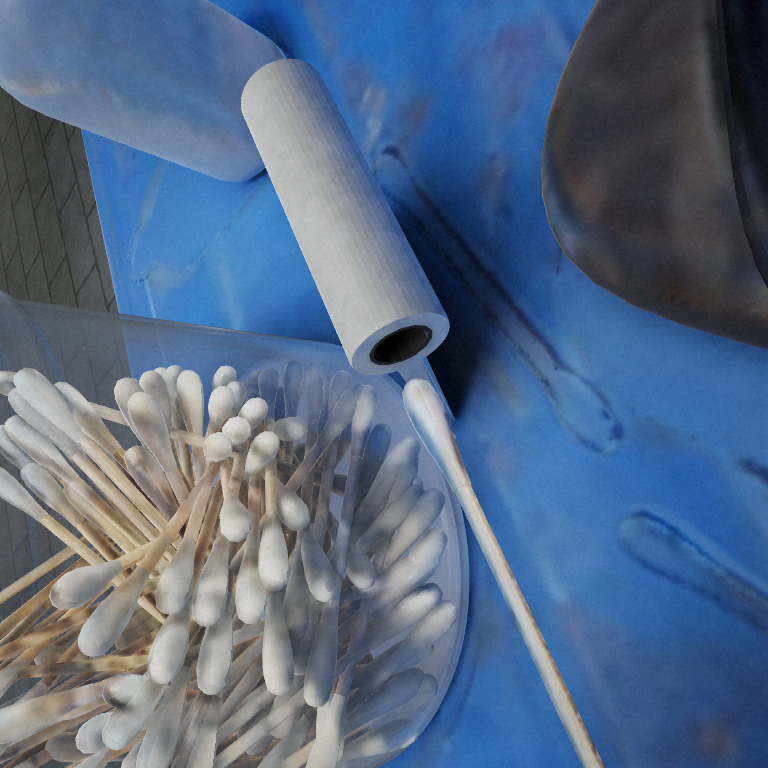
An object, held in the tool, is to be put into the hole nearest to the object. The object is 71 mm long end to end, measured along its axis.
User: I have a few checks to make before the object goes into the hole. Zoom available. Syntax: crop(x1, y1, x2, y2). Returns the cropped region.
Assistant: crop(340, 250, 680, 590)
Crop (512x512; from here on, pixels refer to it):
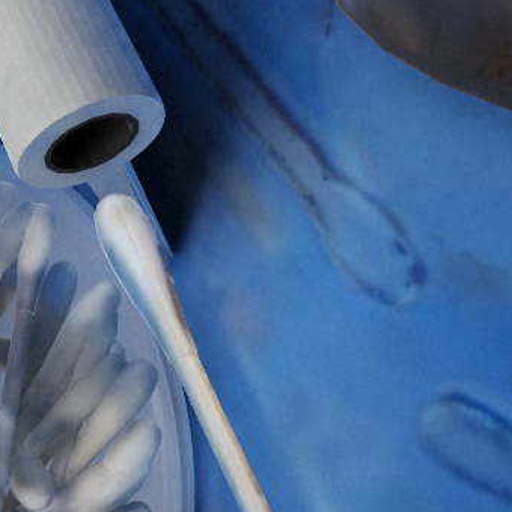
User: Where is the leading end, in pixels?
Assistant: [109, 198]
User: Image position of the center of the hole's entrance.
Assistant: [92, 144]
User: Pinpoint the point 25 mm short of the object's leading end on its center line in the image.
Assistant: [242, 482]
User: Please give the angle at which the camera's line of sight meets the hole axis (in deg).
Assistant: 64°
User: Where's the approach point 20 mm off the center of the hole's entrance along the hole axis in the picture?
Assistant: [198, 368]
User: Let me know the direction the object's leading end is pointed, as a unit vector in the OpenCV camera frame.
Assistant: [-0.37, -0.83, 0.41]
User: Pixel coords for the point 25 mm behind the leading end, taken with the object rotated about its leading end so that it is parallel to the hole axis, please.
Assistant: [242, 482]
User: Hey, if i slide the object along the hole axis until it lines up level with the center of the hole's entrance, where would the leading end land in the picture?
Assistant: [95, 169]
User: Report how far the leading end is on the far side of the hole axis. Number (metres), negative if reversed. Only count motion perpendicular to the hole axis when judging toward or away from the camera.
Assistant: 0.005
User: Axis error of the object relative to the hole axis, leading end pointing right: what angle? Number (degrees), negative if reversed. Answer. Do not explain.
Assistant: 0
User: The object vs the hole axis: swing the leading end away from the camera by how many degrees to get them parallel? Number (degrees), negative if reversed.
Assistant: 0
